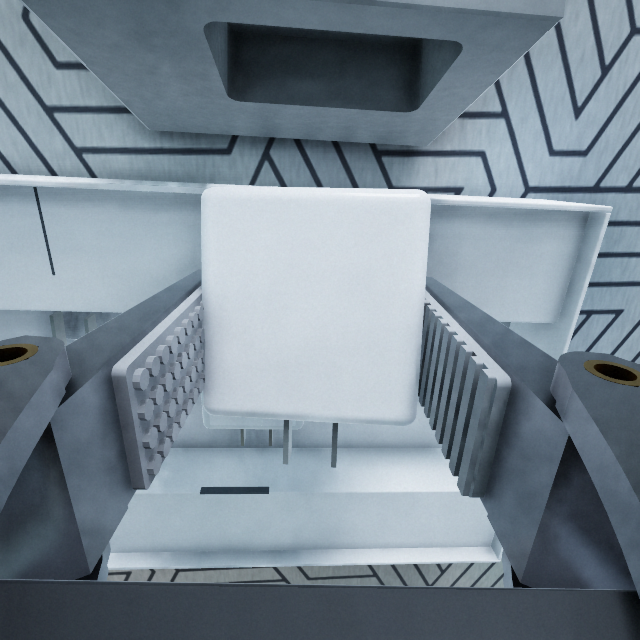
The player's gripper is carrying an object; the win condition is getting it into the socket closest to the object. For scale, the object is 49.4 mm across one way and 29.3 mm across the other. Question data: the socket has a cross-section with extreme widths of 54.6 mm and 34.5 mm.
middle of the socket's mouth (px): (329, 76)
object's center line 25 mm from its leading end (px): (315, 299)
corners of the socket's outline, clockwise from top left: (199, 19), (469, 41), (415, 113), (229, 100)
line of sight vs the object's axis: 79°
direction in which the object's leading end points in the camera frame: [0.03, -0.99, -0.13]
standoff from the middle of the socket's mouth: 30.0 mm
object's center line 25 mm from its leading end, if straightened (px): (315, 300)
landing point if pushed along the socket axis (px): (322, 65)

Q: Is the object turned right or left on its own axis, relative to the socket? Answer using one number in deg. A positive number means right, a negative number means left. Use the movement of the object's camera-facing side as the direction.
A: -8

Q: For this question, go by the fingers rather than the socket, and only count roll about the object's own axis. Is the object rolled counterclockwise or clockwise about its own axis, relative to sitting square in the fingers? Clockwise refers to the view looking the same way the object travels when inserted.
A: counterclockwise

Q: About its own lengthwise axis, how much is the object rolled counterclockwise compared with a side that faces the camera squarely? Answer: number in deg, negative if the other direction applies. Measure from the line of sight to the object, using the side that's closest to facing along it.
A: 5

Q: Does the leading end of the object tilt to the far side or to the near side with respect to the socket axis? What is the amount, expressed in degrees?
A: 1° to the near side

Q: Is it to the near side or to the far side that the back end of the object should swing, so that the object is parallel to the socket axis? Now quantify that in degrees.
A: 1° to the near side

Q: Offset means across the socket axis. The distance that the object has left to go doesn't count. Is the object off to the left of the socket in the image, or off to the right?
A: It's off to the left.

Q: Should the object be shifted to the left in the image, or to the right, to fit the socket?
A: It should be shifted to the right.

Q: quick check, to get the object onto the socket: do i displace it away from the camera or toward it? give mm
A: away from the camera, 4.5 mm
